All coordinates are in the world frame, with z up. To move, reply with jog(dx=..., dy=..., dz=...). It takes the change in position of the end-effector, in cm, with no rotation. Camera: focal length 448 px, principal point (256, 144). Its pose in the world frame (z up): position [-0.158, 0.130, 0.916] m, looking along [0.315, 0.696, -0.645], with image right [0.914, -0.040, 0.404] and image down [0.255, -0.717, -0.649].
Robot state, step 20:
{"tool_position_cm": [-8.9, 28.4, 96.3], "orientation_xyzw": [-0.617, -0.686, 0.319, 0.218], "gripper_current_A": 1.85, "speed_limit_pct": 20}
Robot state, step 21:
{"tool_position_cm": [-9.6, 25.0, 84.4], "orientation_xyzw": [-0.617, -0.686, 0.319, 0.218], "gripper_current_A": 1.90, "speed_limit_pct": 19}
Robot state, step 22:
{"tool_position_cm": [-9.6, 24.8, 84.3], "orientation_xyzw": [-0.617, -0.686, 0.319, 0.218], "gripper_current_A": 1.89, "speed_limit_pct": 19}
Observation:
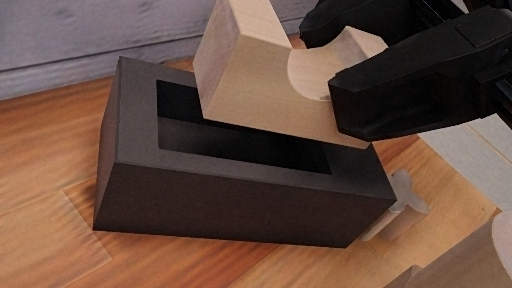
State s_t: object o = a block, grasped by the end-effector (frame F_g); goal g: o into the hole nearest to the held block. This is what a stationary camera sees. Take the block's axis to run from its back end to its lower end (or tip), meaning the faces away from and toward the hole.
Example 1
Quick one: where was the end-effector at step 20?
[-8.9, 28.4, 96.3]
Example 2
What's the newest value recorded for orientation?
[-0.617, -0.686, 0.319, 0.218]
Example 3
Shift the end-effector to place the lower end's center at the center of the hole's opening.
jog(dx=-0.7, dy=0.1, dz=-1.4)
